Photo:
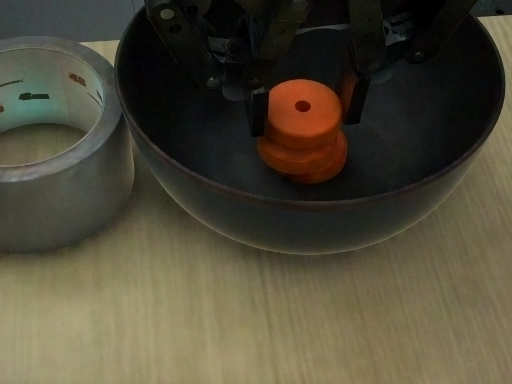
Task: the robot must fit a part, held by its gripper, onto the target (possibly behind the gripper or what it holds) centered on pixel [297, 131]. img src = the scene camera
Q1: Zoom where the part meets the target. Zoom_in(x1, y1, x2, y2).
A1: zoom_in(240, 50, 400, 210)
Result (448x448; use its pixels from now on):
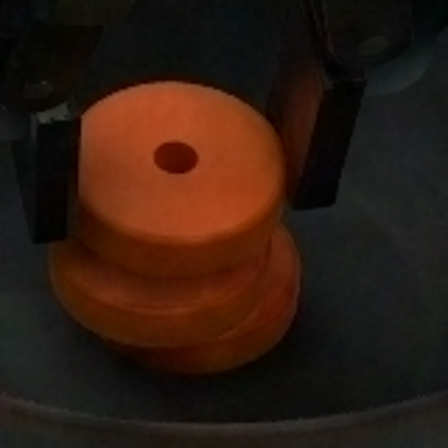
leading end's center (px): (172, 199)
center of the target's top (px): (161, 228)
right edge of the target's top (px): (271, 234)
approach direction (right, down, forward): [-0.01, 0.68, 0.73]
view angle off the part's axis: 43°
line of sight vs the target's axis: 46°
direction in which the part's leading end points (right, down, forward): [-0.03, 0.63, 0.78]
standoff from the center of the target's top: 4 mm
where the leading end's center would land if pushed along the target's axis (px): (171, 215)
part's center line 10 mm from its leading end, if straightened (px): (174, 155)
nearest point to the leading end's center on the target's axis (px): (162, 212)
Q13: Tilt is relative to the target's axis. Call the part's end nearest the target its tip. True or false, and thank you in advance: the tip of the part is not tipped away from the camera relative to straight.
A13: False
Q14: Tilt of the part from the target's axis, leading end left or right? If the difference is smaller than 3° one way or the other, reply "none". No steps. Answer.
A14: none
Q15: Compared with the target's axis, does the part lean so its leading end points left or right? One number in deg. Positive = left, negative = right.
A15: 1
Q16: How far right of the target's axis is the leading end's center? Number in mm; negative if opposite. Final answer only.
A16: 2
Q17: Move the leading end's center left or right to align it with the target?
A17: left
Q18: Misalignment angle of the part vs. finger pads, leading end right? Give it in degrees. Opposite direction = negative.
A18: 0
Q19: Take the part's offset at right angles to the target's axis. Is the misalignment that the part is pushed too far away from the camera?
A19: Yes
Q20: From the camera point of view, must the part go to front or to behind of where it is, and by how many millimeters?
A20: To front, 3 mm
